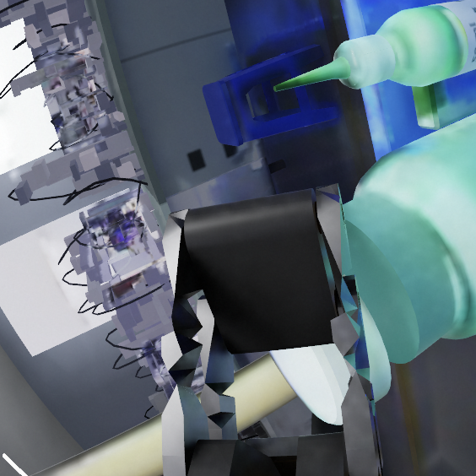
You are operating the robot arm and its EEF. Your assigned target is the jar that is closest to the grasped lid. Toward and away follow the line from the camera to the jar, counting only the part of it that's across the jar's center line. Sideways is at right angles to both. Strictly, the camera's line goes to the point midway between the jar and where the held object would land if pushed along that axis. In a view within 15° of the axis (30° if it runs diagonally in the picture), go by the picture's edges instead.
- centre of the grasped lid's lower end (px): [330, 321]
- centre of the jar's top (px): [358, 292]
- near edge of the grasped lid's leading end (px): [364, 302]
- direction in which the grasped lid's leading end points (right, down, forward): [0.82, -0.34, 0.46]
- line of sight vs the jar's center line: 67°
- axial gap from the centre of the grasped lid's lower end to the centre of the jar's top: 11.2 mm
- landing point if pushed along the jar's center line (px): [355, 306]
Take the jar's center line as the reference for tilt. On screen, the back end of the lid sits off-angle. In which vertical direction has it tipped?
Up
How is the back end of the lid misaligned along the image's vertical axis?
Tilted up
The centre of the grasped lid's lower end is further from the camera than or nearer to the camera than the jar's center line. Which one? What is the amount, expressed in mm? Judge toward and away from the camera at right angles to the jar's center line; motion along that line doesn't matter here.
9.7 mm further
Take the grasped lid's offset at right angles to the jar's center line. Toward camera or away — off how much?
9.7 mm away from the camera.
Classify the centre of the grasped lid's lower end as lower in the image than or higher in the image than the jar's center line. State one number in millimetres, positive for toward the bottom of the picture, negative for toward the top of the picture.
+3.7
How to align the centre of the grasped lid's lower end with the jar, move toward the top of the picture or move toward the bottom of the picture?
up
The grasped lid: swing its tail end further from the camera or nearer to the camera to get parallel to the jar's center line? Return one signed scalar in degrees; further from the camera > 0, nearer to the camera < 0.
+1
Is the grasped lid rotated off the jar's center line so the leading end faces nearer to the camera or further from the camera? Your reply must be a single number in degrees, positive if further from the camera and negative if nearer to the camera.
+1
